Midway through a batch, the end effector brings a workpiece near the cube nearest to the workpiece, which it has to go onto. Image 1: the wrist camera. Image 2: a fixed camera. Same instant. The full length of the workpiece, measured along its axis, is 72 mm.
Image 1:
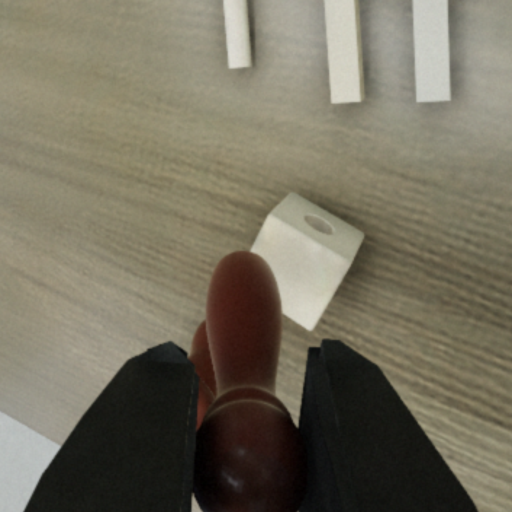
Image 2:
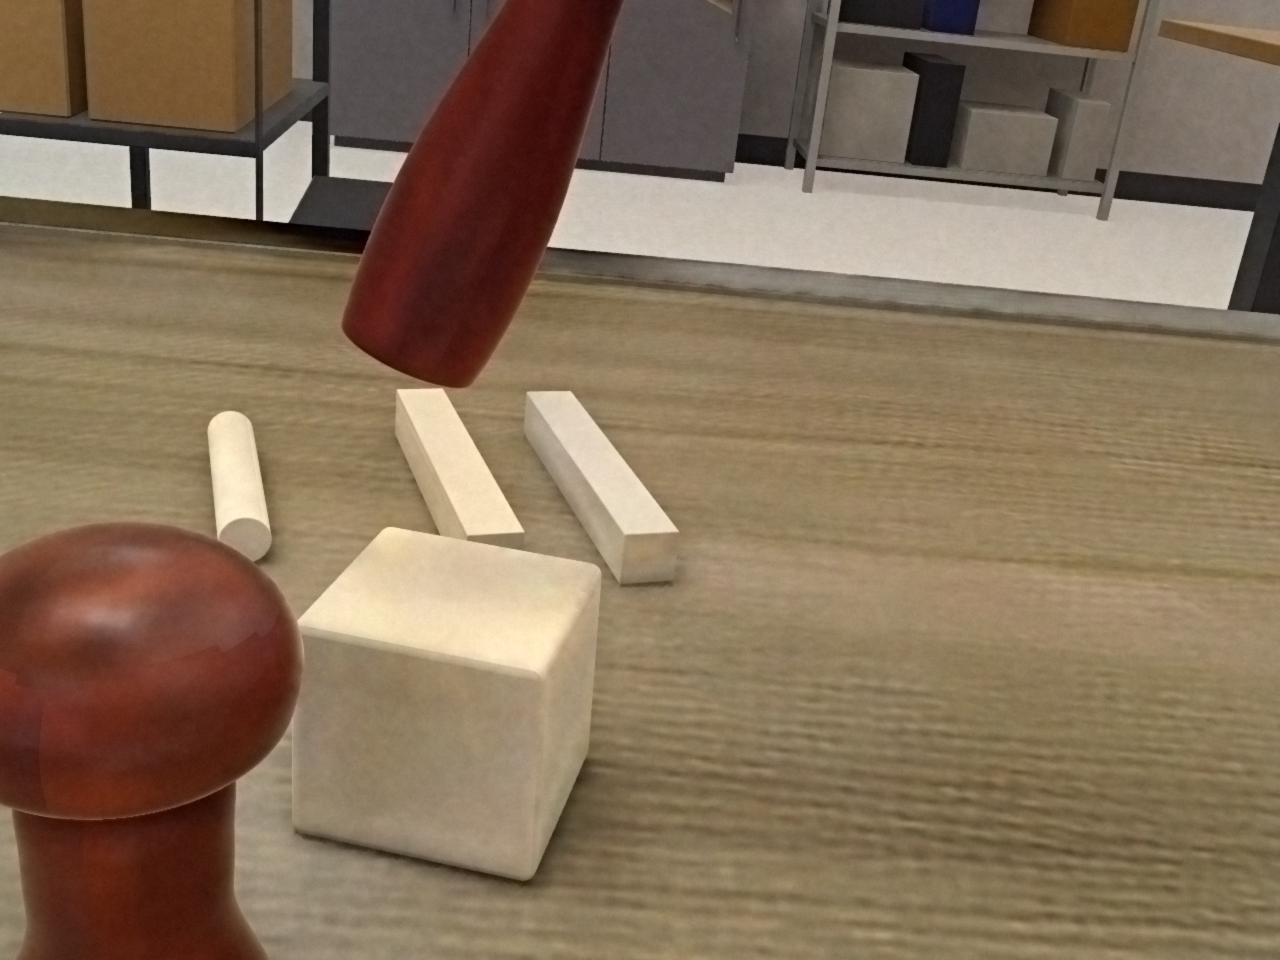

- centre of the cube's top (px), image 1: [289, 274]
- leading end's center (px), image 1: [242, 278]
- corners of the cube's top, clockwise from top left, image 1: [268, 213], [351, 264], [311, 334], [233, 282]
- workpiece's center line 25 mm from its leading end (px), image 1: [244, 327]
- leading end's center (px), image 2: [406, 356]
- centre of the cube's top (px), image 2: [457, 589]
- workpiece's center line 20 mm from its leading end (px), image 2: [477, 201]
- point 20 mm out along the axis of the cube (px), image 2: [465, 435]
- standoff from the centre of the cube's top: 26.2 mm
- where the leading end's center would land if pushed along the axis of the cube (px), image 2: [399, 556]
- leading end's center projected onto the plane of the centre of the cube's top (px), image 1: [271, 244]
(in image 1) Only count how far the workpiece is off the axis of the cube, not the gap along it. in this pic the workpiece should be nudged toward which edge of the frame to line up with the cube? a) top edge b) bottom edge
b
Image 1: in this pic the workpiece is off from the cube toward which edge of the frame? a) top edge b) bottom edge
a
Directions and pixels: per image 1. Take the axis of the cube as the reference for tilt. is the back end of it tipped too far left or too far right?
right
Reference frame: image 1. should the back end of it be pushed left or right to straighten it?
left
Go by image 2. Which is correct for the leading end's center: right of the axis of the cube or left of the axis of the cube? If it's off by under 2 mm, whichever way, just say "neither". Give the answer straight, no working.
left
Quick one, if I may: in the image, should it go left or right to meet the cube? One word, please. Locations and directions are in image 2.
right
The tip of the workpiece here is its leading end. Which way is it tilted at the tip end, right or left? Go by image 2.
left
